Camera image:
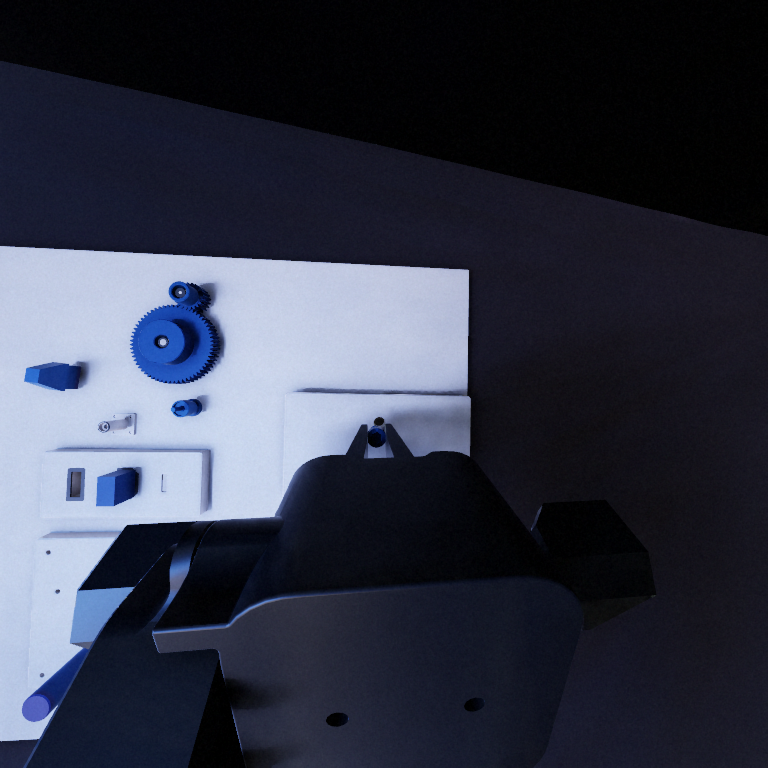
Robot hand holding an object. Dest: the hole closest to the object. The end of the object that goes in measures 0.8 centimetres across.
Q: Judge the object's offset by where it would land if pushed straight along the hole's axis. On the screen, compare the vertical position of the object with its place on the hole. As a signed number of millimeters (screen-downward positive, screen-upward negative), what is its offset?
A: +4 mm
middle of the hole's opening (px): (379, 422)
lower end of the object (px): (375, 430)
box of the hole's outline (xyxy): [373, 417, 385, 428]
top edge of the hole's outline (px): (379, 417)
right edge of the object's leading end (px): (380, 430)
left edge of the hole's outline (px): (373, 422)
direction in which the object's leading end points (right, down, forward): [-0.07, 0.02, 1.00]
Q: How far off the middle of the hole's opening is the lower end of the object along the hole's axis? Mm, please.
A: Can't tell exactly when looking along the axis: probably 8 to 29 mm. A side view would help.
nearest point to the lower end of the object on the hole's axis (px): (380, 424)
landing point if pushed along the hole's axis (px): (374, 428)
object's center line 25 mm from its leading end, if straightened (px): (376, 436)
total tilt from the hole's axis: 1°
